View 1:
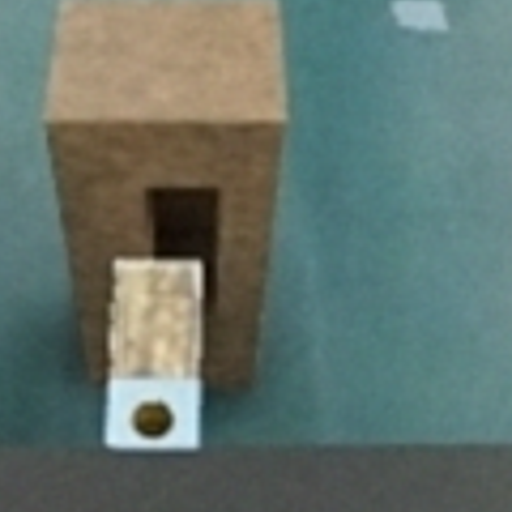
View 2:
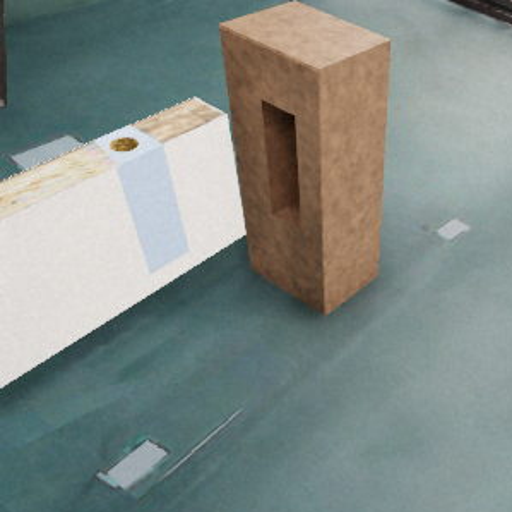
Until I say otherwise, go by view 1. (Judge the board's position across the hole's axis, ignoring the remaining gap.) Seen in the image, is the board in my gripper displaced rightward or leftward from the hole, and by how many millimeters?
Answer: Leftward, 5 mm
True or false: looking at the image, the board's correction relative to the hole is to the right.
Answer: True
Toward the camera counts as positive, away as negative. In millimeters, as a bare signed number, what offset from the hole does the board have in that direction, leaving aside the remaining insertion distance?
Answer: 8
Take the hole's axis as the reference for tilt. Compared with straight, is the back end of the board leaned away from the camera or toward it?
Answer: Away from the camera
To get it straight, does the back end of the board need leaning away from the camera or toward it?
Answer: Toward the camera
